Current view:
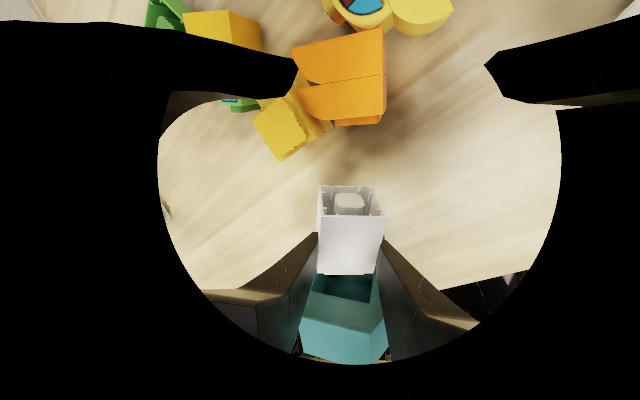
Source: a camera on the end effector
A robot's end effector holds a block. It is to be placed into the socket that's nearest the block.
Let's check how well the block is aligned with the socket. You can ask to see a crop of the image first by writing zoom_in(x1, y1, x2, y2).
zoom_in(260, 150, 460, 350)
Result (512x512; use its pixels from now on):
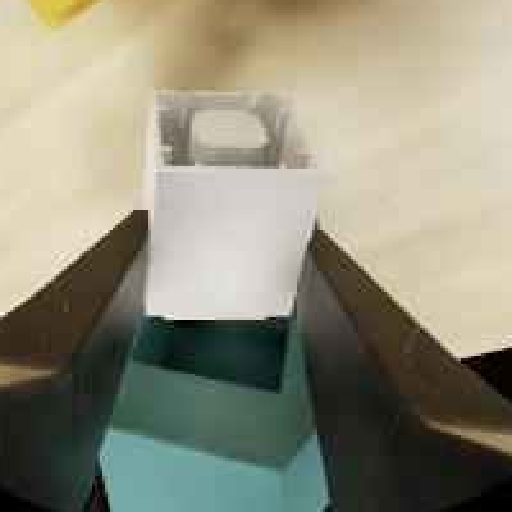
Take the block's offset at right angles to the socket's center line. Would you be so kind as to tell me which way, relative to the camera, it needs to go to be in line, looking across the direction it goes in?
Toward the camera
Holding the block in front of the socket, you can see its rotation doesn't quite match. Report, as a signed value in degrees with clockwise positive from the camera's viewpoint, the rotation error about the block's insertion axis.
-20 degrees
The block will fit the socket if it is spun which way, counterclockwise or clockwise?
clockwise
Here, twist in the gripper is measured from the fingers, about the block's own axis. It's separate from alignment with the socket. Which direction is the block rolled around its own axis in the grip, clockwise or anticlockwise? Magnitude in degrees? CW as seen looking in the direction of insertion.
10° anticlockwise
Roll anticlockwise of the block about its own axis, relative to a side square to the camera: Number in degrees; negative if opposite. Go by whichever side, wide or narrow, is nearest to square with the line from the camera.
13
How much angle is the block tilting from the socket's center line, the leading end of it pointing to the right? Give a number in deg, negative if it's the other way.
-8
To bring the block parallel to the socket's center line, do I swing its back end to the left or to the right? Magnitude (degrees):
8° left
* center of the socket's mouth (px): [217, 317]
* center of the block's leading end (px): [207, 277]
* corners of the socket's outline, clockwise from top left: [169, 261], [295, 280], [280, 393], [127, 360]
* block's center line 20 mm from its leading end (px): [217, 214]
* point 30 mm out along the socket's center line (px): [212, 221]
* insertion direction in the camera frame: [0.09, 0.88, 0.46]
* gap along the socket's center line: 11.3 mm
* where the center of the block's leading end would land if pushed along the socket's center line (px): [209, 310]
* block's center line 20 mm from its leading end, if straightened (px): [204, 210]
